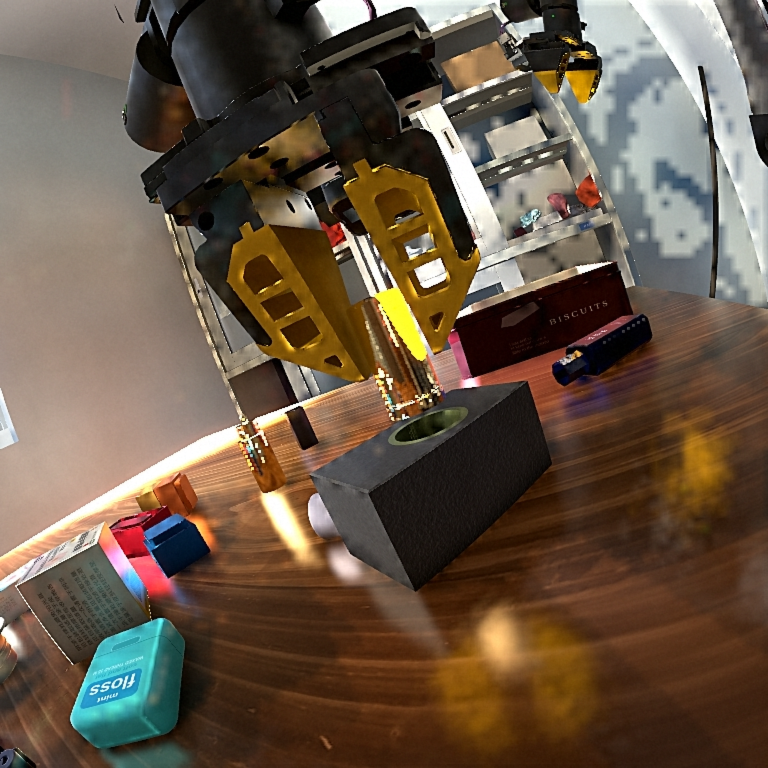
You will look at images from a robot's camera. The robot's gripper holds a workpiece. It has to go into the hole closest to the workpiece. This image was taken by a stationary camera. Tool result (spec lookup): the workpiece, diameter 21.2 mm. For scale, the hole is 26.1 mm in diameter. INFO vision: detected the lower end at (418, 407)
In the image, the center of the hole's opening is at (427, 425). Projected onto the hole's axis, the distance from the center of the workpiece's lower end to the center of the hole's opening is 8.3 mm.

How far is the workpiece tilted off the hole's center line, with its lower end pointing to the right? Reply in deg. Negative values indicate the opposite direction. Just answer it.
1

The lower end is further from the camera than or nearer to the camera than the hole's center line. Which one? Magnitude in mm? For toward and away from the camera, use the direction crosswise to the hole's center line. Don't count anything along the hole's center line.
3.4 mm nearer

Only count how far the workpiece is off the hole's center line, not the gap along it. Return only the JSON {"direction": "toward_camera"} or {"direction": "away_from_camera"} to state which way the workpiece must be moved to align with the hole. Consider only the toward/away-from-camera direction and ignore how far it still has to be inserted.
{"direction": "away_from_camera"}

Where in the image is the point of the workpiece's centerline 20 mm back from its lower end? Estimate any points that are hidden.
(396, 355)

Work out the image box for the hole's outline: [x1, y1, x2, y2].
[394, 409, 461, 441]

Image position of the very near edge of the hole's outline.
(431, 434)

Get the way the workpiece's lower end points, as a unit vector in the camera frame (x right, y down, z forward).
[0.39, 0.91, 0.12]

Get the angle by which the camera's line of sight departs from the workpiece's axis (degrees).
78

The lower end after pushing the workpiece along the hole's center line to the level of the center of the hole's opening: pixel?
(426, 428)
